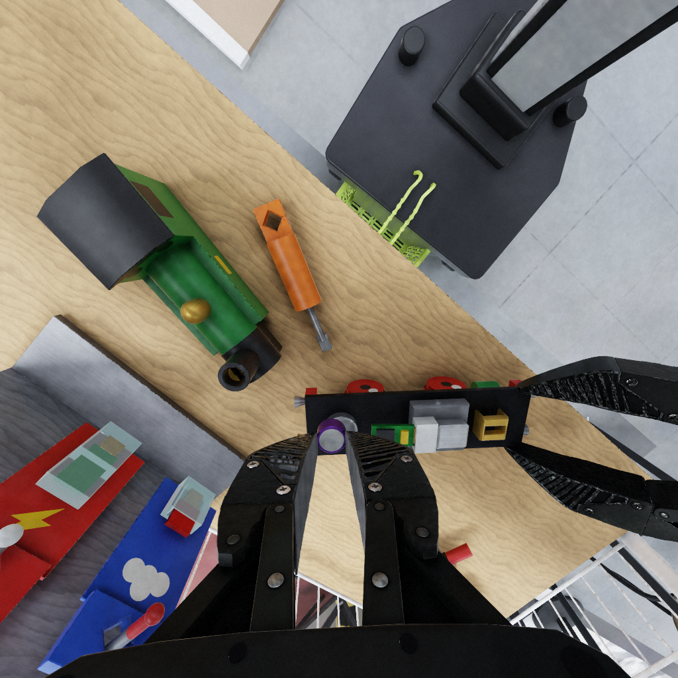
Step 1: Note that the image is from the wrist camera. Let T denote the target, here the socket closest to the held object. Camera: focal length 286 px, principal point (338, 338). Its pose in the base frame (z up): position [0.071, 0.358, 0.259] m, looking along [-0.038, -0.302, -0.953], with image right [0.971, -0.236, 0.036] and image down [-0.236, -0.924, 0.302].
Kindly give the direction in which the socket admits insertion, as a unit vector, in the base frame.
[0.00, 0.00, -1.00]
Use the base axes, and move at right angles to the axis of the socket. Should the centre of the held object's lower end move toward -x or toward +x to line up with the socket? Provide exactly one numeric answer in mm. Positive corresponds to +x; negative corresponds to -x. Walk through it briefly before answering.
Move to the right ≈ 6.2 mm, along [0.98, -0.20, 0.00]
Move further from the camera ≈ 11.0 mm, along [-0.20, -0.98, 0.00]
x: 6.2 × 0.98 + 11.0 × -0.2 = 3.9 mm
Answer: 3.9
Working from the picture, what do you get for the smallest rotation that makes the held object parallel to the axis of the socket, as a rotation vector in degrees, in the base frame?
[5, -1, 0]
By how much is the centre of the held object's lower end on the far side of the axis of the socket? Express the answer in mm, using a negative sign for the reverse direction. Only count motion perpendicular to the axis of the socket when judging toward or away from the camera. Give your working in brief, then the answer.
Leading end at (331, 431), socket at (341, 431)
Gap along the axis ≈ 14.6 mm
Pushed straight in, it lands at (331, 418)
Its miss has a component of 14.0 px nearer to the camera
Scale that way ≈ 1.27 px/mm
Offset = 14.0 / 1.27 = 11.0 mm
Answer: -11.0
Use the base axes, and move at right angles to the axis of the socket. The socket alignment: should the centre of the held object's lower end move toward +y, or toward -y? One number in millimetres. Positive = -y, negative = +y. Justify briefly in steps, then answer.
Move to the right ≈ 6.2 mm, along [0.98, -0.20, 0.00]
Move further from the camera ≈ 11.0 mm, along [-0.20, -0.98, 0.00]
y: 6.2 × -0.2 + 11.0 × -0.98 = -12.0 mm
Answer: 12.0
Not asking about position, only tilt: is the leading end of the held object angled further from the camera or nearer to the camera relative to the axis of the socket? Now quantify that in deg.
Further, 5 deg
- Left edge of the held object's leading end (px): (317, 432)
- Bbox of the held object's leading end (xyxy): [317, 418, 346, 444]
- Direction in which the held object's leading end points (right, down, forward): [-0.03, -0.22, 0.98]
